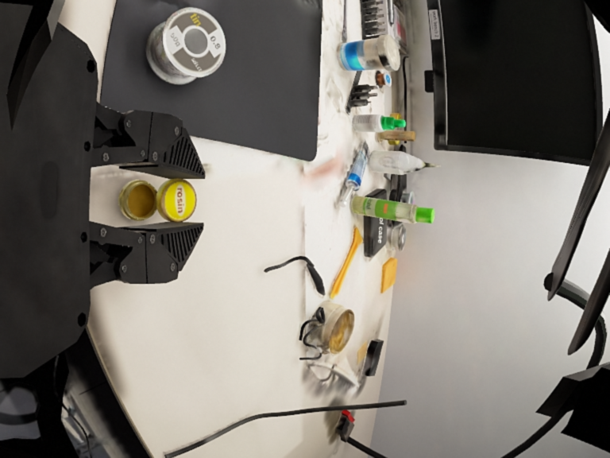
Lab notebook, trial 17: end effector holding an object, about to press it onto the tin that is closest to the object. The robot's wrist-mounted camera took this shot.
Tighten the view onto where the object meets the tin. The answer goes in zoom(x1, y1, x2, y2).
zoom(90, 120, 210, 240)
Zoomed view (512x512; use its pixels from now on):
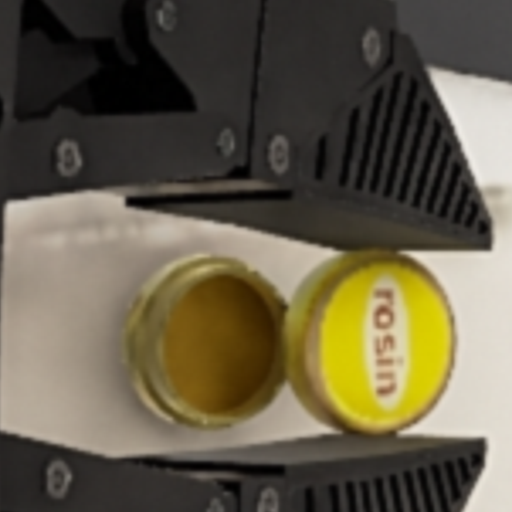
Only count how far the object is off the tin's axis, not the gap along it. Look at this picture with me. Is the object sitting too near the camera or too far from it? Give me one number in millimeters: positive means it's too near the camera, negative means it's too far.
-15.2 mm
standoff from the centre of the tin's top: 19.4 mm
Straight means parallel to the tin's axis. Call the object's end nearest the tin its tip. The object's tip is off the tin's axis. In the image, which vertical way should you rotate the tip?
Up
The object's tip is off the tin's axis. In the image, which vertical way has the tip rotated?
Down
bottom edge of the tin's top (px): [216, 425]
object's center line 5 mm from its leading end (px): [376, 342]
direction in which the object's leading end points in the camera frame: [-0.83, -0.07, 0.56]
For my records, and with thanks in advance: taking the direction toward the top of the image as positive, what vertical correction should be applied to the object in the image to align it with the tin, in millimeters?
-4.0 mm
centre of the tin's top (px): [228, 345]
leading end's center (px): [360, 342]
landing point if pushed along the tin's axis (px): [307, 334]
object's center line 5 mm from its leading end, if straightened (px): [374, 344]
